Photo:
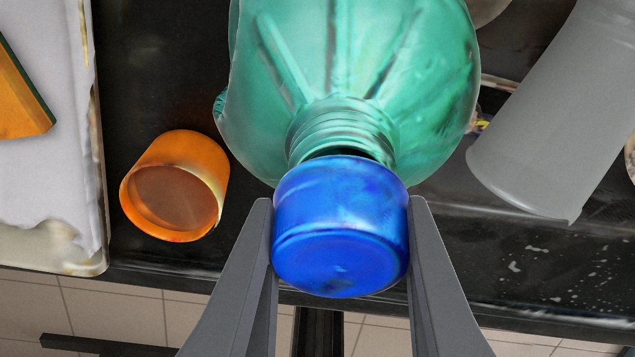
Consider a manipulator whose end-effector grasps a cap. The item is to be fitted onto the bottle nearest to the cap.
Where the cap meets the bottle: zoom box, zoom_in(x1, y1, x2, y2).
zoom_in(240, 60, 450, 270)
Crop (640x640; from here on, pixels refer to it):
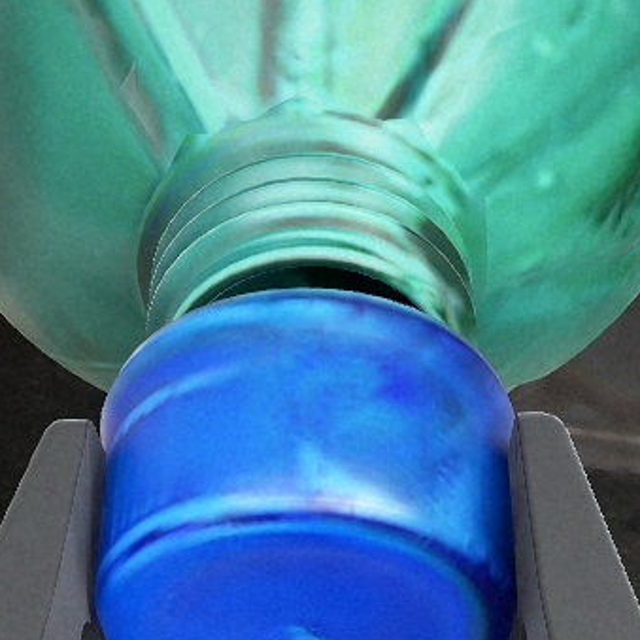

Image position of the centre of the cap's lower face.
x=306, y=427

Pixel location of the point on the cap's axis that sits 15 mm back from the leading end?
x=304, y=576

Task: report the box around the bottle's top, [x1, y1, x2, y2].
[158, 255, 464, 498]

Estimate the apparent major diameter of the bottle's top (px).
306

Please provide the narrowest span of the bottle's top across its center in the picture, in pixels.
242

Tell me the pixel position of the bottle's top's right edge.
x=465, y=384

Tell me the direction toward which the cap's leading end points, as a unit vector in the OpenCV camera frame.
[0.04, -0.75, 0.66]

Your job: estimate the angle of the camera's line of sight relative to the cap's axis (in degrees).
51

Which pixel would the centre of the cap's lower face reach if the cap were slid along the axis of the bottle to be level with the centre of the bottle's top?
x=306, y=384

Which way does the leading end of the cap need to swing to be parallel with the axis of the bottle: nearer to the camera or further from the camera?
Further
